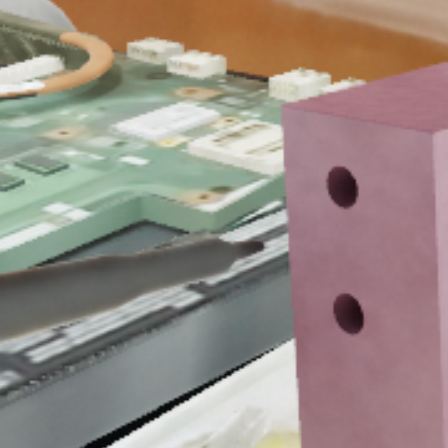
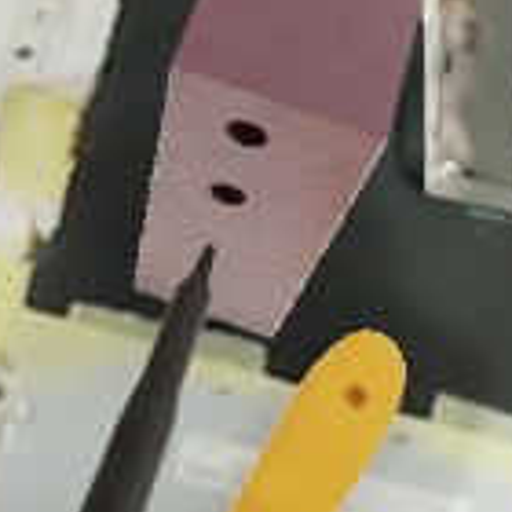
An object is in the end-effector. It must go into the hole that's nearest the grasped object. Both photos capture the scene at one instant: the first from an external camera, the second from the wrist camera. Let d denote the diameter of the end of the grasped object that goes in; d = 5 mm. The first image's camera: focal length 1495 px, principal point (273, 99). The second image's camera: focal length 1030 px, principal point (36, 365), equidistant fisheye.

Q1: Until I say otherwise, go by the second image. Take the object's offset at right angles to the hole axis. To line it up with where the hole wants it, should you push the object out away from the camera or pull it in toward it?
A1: Pull in
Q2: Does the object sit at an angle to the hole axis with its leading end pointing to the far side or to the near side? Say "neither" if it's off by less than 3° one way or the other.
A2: far side
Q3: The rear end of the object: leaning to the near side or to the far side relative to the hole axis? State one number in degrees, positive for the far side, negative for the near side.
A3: -4
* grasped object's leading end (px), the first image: (260, 246)
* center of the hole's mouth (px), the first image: (342, 187)
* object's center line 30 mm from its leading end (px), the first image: (61, 293)
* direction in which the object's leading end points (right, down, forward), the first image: [0.73, -0.11, 0.67]
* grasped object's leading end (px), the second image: (210, 247)
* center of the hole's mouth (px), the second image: (247, 134)
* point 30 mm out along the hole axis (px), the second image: (173, 339)
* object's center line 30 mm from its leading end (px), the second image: (132, 461)
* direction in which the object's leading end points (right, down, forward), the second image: [0.36, -0.87, 0.34]
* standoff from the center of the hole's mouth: 15.2 mm
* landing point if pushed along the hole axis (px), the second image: (244, 150)
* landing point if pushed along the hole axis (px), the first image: (345, 217)
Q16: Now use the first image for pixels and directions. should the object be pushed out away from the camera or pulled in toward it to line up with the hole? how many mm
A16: pulled in toward the camera, 1.2 mm
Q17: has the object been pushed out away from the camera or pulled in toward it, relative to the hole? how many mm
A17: pushed out away from the camera, 1.2 mm
